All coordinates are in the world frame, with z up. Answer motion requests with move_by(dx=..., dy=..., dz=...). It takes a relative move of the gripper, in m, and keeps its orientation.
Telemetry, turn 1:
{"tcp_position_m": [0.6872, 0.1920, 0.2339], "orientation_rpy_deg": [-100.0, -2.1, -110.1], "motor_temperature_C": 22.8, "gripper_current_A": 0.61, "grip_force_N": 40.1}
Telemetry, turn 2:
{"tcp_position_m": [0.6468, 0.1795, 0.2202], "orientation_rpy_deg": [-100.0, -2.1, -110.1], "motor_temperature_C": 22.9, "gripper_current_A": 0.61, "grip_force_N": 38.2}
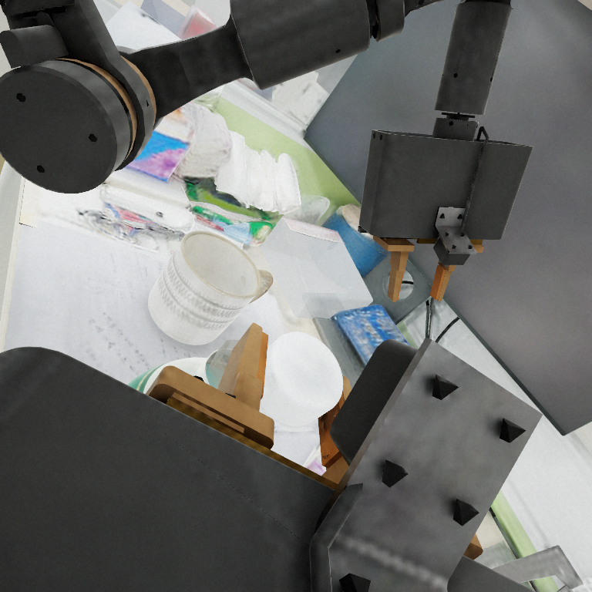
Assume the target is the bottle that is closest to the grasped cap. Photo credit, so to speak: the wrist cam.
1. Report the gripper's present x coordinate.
0.6468
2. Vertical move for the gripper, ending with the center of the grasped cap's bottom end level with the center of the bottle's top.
move_by(dx=0.0000, dy=0.0000, dz=-0.0048)
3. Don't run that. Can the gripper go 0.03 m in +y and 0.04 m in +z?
move_by(dx=0.0000, dy=0.0300, dz=0.0400)
